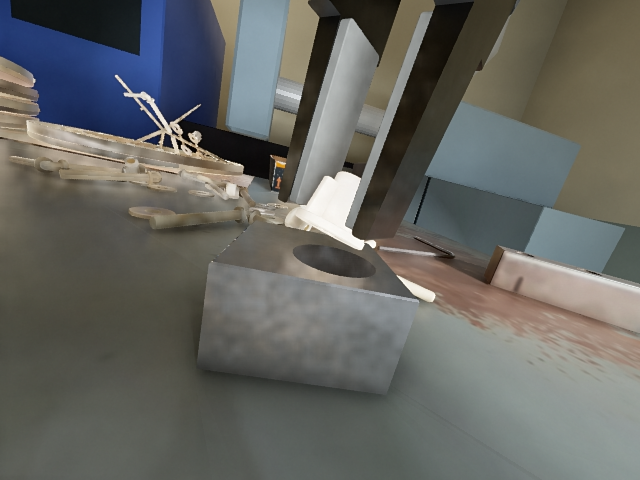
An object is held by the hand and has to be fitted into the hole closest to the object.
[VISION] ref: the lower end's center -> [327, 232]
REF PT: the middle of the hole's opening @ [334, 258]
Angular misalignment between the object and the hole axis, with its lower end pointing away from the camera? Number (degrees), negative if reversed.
-15
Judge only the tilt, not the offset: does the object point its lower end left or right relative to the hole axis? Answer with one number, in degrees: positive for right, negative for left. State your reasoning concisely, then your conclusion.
Lower end at [327, 232]
10 mm back along its center line: [342, 205]
If it were straight, that would be at [334, 202]
The difference has a component of 8.0 px right
At about 3.18 px/mm, that's 8.0 / 3.18 = 2.5 mm
Its top leans asin(2.5 / 10) = 14° that way, so its lower end points left
Answer: -14
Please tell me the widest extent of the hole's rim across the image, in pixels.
86
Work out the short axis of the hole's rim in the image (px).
26
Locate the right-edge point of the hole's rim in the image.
[375, 269]
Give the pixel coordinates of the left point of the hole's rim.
[293, 248]
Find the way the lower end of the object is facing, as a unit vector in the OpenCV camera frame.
[-0.48, 0.88, -0.01]
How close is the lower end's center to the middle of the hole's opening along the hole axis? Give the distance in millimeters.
8.0 mm
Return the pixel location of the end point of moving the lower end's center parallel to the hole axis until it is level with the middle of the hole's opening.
[321, 256]
